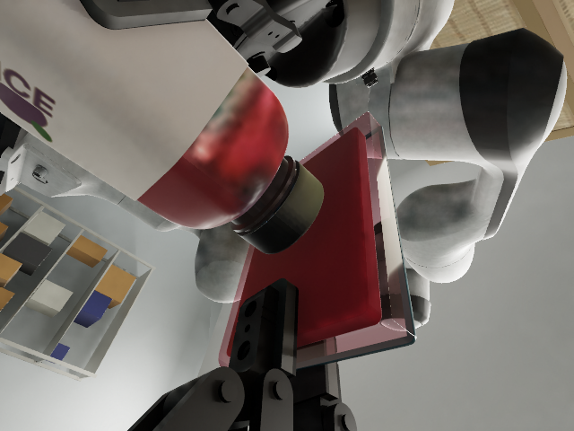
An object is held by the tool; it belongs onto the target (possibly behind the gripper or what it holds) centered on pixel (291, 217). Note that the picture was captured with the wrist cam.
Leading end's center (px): (300, 224)
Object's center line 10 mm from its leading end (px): (314, 235)
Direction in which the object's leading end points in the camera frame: [-0.70, -0.57, -0.43]
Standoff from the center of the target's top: 7 mm
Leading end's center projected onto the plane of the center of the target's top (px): (291, 216)
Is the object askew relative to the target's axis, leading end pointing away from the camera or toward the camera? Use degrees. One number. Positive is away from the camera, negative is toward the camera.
0.0
